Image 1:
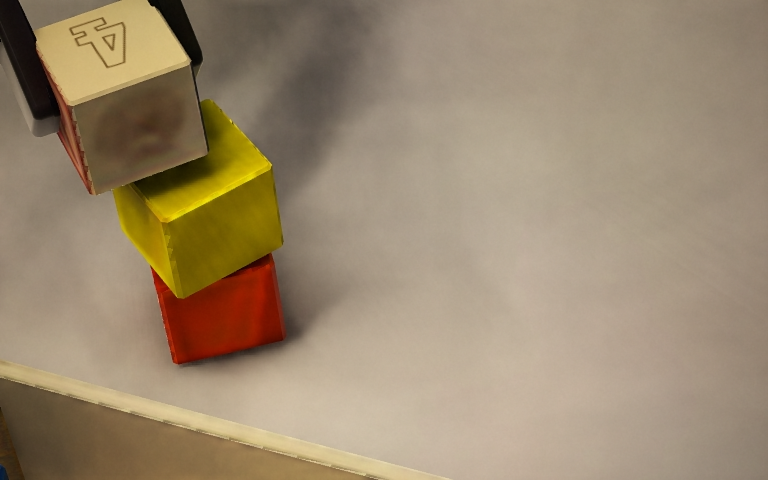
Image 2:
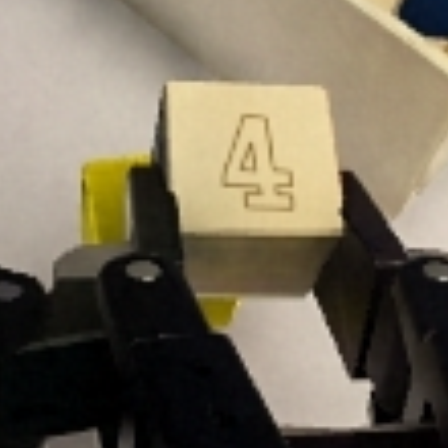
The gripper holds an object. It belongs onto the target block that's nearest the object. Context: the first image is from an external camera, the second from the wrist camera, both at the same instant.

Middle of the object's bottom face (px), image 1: (130, 139)
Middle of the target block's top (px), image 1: (186, 157)
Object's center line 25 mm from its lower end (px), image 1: (111, 58)
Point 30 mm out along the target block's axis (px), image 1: (168, 62)
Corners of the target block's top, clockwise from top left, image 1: (99, 148), (209, 94), (275, 165), (163, 222)
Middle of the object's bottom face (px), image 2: (227, 229)
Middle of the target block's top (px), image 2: (166, 215)
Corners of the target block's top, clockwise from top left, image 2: (81, 158), (222, 143), (256, 273), (103, 293)
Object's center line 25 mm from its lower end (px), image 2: (250, 164)
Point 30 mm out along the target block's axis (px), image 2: (183, 130)
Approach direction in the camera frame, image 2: [-0.03, 0.57, 0.82]
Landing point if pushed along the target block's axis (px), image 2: (222, 242)
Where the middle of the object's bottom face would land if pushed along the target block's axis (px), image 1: (134, 156)
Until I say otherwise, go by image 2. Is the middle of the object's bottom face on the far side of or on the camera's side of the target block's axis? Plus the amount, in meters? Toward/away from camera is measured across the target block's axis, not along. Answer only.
Camera's side, 0.0029 m
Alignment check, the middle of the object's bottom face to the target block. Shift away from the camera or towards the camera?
Away
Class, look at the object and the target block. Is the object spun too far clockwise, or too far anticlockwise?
clockwise
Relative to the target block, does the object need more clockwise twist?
No.
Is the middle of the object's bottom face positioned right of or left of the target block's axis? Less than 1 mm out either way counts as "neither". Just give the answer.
Right
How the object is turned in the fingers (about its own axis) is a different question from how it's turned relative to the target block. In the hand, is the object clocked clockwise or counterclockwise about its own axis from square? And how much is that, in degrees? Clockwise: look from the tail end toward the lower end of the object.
0 degrees
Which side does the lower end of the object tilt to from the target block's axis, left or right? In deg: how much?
Left, 1 degree
